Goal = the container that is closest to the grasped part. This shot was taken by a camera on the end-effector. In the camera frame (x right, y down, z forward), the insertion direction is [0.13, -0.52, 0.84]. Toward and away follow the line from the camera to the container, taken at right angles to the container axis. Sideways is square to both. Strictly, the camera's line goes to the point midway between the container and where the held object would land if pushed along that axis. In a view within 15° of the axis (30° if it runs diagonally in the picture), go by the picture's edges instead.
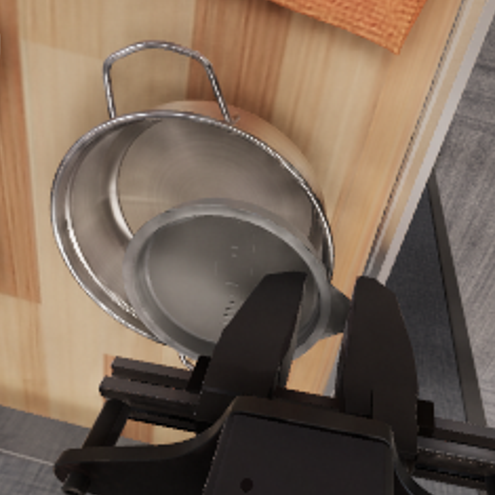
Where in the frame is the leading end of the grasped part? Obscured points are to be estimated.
[231, 280]
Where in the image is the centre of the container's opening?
[189, 251]
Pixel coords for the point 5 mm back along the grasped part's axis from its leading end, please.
[227, 290]
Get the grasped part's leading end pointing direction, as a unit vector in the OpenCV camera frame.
[0.14, -0.52, 0.84]
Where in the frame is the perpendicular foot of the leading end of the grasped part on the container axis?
[178, 270]
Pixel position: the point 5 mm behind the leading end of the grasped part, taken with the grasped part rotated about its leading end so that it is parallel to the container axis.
[227, 290]
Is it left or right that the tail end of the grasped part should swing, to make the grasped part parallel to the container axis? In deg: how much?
0.2° right
